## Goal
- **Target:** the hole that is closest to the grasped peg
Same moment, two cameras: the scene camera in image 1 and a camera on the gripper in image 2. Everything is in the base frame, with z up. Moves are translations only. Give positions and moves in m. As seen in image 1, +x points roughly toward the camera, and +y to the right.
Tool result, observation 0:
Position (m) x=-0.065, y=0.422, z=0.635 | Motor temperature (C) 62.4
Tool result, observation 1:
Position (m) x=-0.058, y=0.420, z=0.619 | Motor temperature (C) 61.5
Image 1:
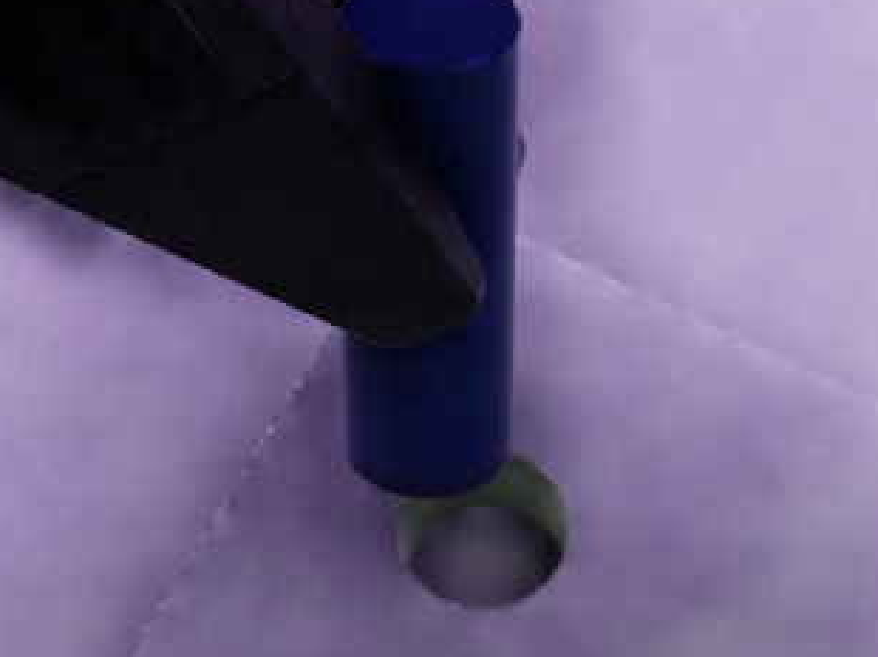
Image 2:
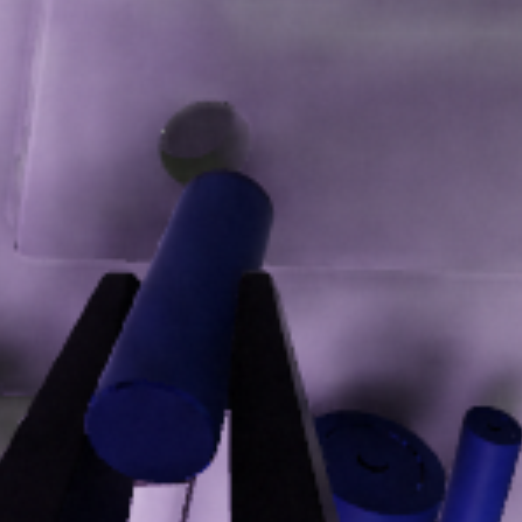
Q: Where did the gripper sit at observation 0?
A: x=-0.065, y=0.422, z=0.635
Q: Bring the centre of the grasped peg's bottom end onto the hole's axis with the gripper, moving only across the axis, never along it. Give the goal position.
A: x=-0.056, y=0.425, z=0.619
